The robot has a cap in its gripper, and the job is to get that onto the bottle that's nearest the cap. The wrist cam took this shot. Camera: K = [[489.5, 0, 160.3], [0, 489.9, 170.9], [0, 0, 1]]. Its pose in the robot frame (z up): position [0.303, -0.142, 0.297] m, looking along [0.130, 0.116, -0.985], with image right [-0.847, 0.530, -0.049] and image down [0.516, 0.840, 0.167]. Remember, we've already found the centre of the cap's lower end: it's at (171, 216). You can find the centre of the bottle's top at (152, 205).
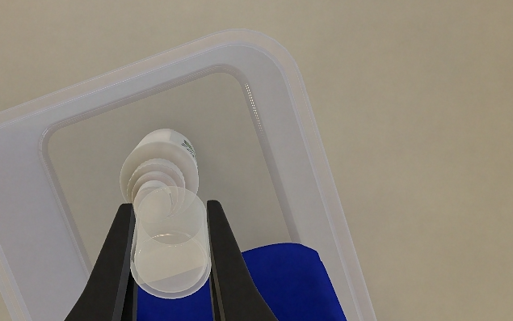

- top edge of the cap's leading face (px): (171, 185)
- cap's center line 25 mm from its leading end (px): (170, 263)
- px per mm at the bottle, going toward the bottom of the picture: 2.7
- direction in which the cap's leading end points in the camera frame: [0.03, -0.40, 0.92]
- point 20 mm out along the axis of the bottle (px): (148, 220)
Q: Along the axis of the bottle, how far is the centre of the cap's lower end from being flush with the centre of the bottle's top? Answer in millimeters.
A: Hard to tell from nearly end-on: probably 8 to 27 mm. A side view would settle it.
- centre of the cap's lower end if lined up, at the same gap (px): (146, 224)
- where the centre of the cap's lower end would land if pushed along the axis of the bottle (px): (173, 199)
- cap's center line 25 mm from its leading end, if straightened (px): (169, 242)
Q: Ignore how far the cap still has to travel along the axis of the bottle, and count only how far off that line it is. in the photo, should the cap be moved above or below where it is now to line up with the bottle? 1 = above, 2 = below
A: 2
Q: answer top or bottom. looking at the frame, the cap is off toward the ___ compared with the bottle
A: top
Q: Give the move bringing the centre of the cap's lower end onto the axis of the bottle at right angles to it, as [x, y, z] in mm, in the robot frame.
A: [7.9, -1.9, 0.0]
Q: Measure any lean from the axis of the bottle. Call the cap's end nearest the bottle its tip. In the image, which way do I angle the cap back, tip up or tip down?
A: Tip down
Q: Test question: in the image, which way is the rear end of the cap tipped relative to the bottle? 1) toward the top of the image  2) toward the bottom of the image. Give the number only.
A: 2
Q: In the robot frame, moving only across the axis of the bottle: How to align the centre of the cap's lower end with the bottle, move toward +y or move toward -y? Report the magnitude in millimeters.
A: -y, 1.9 mm
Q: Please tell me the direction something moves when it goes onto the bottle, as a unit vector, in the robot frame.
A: [0.00, 0.00, -1.00]
